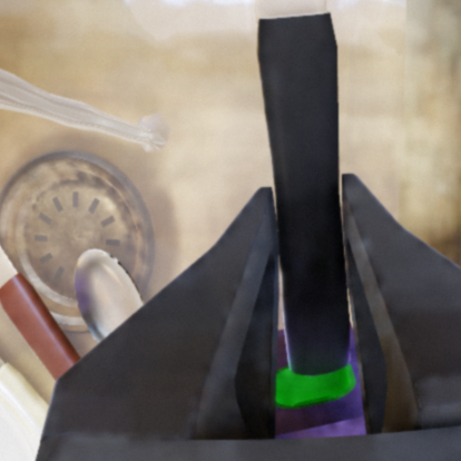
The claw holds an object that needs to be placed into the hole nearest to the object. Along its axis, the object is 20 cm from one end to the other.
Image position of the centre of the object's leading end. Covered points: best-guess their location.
[319, 367]

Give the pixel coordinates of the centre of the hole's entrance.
[310, 382]

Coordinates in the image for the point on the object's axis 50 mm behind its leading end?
[308, 213]

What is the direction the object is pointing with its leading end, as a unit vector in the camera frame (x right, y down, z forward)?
[0.06, 0.86, 0.51]

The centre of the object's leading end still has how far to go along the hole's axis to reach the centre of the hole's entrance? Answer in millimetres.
2 mm

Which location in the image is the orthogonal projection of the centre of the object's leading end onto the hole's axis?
[309, 377]

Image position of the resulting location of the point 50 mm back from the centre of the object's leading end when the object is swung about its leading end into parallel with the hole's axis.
[289, 212]

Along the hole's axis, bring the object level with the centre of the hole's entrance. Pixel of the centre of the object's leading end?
[320, 372]

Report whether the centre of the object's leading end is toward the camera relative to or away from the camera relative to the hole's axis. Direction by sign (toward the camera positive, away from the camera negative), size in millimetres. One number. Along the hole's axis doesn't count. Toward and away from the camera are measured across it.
-3

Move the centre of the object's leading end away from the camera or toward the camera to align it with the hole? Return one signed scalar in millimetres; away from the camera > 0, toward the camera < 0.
-3

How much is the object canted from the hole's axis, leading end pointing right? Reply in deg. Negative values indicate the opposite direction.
-5

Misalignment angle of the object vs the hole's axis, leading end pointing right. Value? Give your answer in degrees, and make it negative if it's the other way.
-5

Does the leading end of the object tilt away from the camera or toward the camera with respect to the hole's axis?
away

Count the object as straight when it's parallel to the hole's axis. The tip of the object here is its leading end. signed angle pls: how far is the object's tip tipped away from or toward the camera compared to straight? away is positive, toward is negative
+2°
